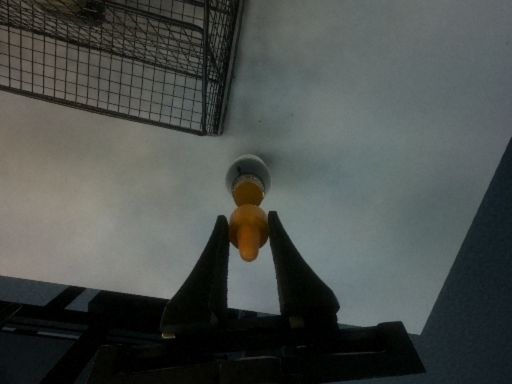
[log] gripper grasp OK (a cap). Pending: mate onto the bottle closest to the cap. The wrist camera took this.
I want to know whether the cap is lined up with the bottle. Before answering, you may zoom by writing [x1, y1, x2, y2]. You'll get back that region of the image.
[170, 140, 310, 280]
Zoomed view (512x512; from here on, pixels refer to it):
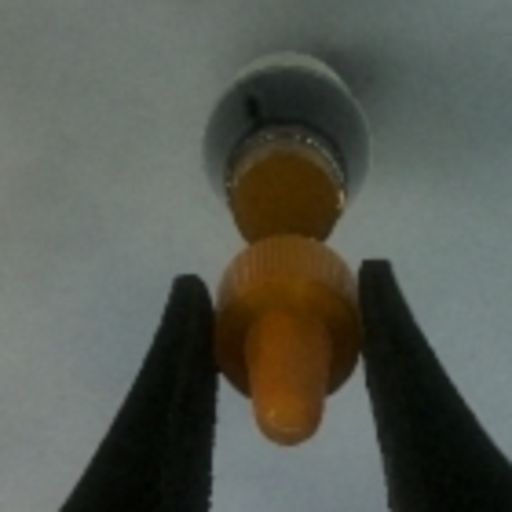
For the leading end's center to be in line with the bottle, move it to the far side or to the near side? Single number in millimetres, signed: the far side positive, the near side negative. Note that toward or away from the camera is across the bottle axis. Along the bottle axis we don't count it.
-17
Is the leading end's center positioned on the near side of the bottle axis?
no
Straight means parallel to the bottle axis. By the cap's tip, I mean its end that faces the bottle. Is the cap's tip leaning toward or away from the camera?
It's leaning toward the camera.
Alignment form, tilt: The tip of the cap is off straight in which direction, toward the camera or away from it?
The tip is off straight by 5° toward the camera.
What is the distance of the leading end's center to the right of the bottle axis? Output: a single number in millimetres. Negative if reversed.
1
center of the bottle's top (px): (285, 207)
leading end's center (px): (287, 300)
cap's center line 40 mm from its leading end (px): (288, 407)
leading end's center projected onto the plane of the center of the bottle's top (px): (287, 275)
